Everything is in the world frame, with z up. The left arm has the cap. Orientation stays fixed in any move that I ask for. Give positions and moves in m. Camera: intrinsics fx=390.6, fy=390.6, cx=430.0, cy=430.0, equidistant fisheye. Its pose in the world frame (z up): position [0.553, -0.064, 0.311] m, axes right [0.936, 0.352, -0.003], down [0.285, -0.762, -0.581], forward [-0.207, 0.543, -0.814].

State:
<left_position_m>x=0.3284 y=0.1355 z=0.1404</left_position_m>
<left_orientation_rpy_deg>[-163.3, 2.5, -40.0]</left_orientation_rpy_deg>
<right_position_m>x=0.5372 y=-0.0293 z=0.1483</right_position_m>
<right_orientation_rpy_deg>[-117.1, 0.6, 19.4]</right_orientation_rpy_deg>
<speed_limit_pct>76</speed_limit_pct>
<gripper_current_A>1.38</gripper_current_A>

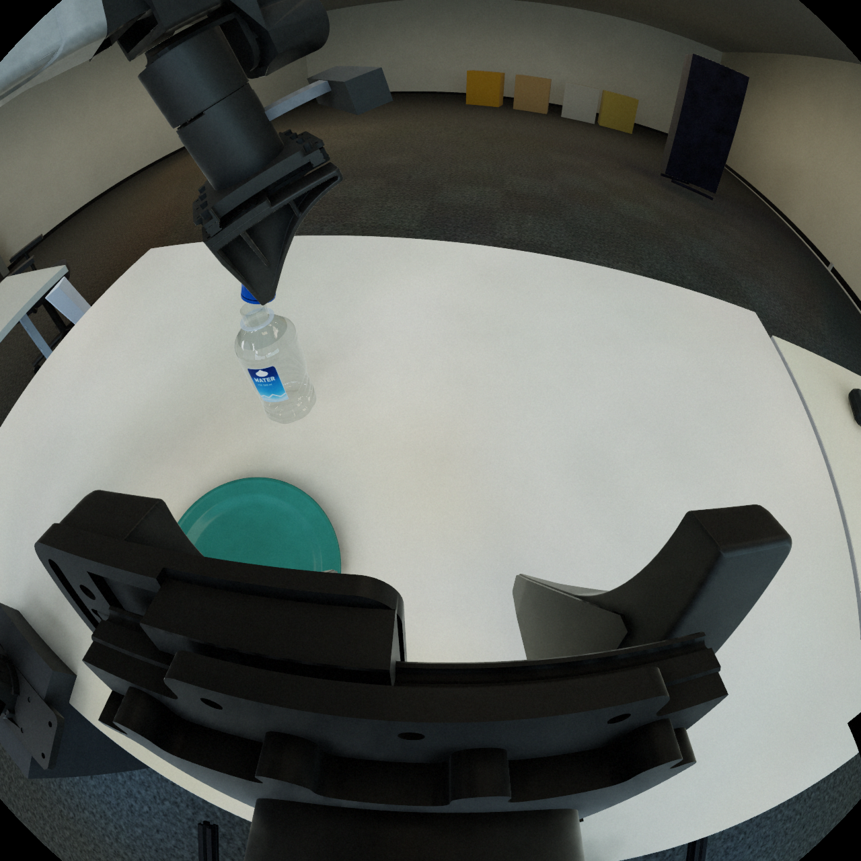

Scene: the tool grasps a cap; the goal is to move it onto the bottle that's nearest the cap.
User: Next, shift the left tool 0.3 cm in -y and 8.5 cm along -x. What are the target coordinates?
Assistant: x=0.2434 y=0.1325 z=0.1404
